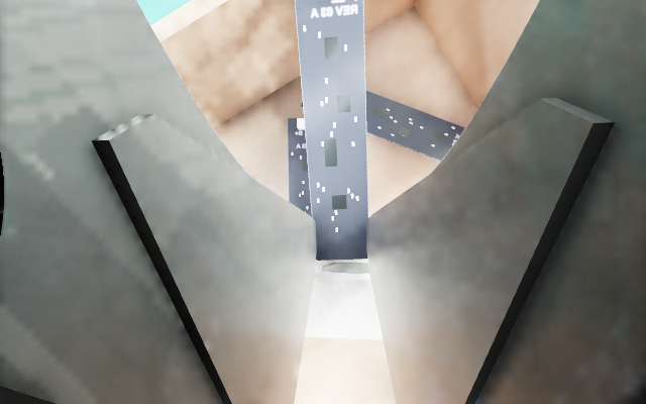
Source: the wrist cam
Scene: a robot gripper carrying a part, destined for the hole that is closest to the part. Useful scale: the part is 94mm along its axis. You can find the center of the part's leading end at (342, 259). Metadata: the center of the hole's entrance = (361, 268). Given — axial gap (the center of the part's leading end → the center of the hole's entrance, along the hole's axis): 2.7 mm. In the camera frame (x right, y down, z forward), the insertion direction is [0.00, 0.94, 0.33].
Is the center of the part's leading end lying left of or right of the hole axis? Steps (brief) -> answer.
Leading end at (342, 259), hole at (361, 268)
Gap along the axis ≈ 2.7 mm
Pushed straight in, it lands at (342, 265)
Its miss has a component of 19.9 px left
Scale that way ≈ 2.74 px/mm
Offset = 19.9 / 2.74 = 7.3 mm
Answer: Left
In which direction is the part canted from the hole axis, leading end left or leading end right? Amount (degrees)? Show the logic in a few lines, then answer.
Leading end at (342, 259)
50 mm back along its center line: (335, 117)
If it were straight, that would be at (346, 117)
The difference has a component of 11.3 px left
At about 3.17 px/mm, that's 11.3 / 3.17 = 3.6 mm
Its back end leans asin(3.6 / 50) = 4° that way, so its leading end points right
Answer: Right, 4°
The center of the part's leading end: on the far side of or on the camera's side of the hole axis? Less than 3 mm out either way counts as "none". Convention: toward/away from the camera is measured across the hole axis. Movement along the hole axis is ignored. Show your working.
Leading end at (342, 259), hole at (361, 268)
Gap along the axis ≈ 2.7 mm
Pushed straight in, it lands at (342, 265)
Its miss has a component of 1.4 px away from the camera
Scale that way ≈ 1.44 px/mm
Offset = 1.4 / 1.44 = 1.0 mm
Answer: none
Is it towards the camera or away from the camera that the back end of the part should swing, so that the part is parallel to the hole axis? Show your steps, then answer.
If it were straight, the part would be seen about 60° from end-on
It's seen about 63° from end-on
Its back end leans 63 - 60 = 3° away from the camera, so its leading end points towards the camera
Answer: Towards
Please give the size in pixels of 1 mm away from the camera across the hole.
1.5
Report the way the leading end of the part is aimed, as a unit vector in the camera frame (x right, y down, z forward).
[0.06, 0.96, 0.29]
